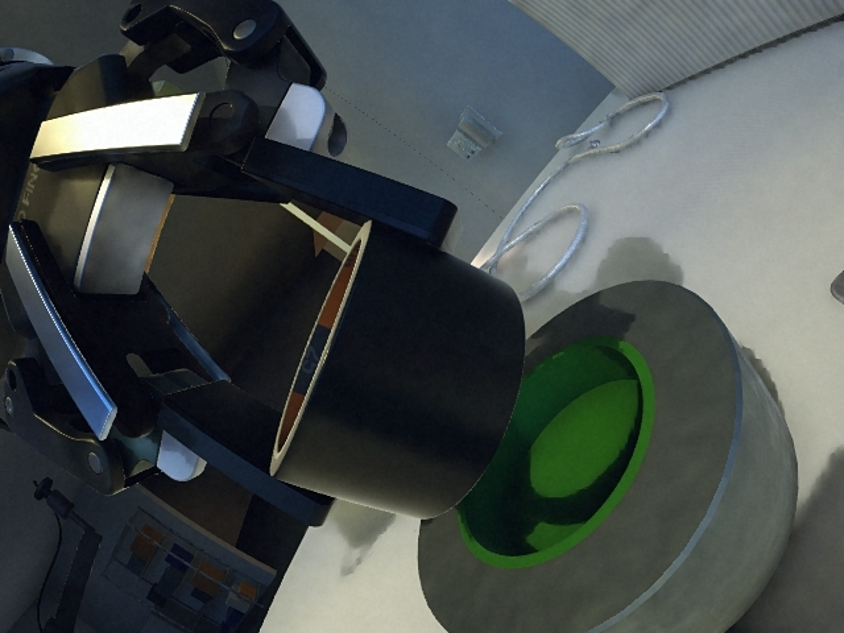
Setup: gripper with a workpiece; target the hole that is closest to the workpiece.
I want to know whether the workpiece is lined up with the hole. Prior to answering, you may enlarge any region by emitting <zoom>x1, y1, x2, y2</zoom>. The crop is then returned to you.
<zoom>270, 153, 750, 633</zoom>
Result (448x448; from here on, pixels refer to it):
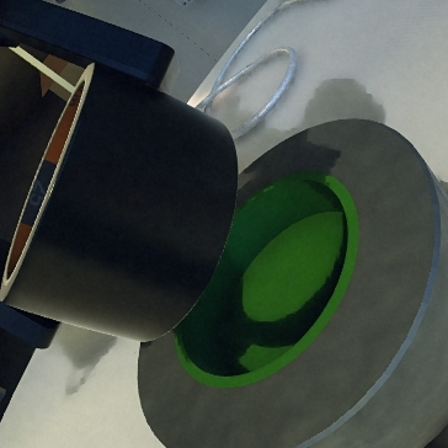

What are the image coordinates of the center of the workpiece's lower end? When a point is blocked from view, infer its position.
[164, 225]

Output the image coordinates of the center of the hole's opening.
[253, 271]

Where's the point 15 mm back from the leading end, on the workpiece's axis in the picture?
[94, 199]

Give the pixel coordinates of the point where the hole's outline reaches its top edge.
[311, 179]

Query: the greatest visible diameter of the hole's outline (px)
223

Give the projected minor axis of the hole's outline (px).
130

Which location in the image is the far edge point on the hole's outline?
[211, 244]

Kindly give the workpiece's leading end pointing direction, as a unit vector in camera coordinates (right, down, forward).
[0.88, 0.38, 0.28]

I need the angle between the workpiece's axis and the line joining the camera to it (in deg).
66

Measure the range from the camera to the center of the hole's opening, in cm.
9.0 cm

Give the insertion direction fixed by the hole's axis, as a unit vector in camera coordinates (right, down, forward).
[0.79, 0.59, 0.19]

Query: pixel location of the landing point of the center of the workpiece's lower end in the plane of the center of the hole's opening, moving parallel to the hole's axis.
[253, 285]

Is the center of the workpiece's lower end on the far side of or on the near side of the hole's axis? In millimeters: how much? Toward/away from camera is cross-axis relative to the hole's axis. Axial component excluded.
3.2 mm to the near side

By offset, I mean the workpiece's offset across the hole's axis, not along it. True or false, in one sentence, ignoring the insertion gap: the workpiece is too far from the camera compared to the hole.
False, it is not too far from the camera.

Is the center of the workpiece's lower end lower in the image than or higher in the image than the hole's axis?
lower

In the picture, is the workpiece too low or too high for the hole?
It's too low in the picture.

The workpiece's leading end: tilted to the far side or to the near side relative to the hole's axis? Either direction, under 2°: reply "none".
far side

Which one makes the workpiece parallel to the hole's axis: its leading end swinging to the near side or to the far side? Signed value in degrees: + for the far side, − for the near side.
-4

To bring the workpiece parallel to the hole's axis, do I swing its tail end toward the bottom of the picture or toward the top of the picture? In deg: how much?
13° up

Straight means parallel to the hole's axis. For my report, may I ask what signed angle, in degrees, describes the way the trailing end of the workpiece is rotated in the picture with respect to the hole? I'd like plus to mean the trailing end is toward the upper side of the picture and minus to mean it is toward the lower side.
-13°

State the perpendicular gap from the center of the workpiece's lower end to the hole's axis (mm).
4.2
